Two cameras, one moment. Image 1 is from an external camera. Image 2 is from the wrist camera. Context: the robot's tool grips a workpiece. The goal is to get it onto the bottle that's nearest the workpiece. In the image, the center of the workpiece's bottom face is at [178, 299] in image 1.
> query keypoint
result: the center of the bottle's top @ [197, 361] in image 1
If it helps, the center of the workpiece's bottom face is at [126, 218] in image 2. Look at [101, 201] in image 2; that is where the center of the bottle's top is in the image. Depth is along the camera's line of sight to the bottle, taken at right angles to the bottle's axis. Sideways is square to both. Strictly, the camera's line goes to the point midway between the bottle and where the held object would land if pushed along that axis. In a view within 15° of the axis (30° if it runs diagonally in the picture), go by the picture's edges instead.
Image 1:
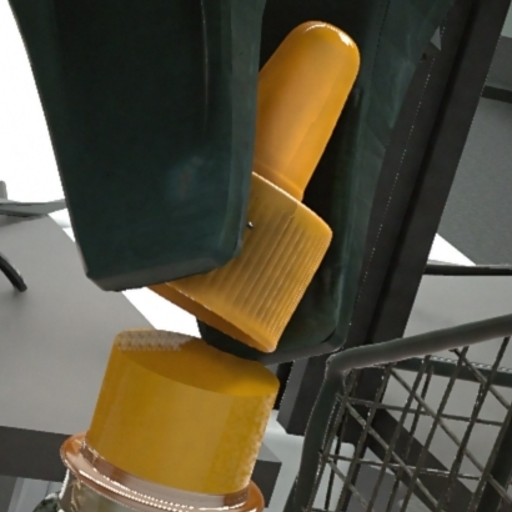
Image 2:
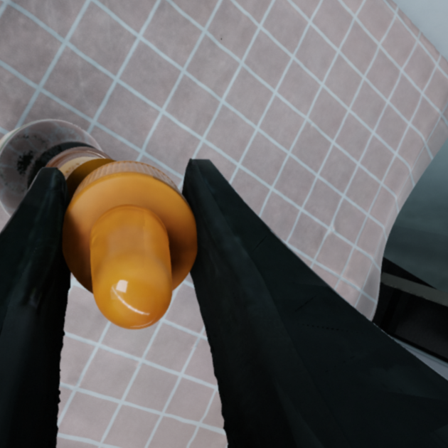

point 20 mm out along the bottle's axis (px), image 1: [234, 235]
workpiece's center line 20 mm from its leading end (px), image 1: [247, 181]
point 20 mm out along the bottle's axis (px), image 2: [131, 216]
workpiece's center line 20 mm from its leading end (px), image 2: [128, 242]
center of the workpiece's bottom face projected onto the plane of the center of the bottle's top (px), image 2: [114, 211]
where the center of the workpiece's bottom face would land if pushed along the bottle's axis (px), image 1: [162, 353]
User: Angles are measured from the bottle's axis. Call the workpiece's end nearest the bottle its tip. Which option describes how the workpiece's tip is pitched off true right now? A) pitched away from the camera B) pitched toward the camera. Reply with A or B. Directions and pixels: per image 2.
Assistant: A
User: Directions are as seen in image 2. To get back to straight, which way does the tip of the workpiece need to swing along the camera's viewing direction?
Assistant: Toward the camera
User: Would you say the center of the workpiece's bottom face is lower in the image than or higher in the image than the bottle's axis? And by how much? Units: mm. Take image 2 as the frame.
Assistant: 1 mm lower
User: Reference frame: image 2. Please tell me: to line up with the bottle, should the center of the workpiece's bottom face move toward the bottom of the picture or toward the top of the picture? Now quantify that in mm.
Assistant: 1 mm up
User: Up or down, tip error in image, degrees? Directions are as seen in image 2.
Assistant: Up 12°
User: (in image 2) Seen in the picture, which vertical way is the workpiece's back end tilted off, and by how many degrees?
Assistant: Down, 12°
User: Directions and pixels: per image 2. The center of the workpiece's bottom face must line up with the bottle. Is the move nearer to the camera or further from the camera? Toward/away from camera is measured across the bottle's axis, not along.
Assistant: nearer
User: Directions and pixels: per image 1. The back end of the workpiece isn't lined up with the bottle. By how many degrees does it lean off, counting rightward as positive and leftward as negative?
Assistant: +14°
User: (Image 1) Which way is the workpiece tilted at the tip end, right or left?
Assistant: Left
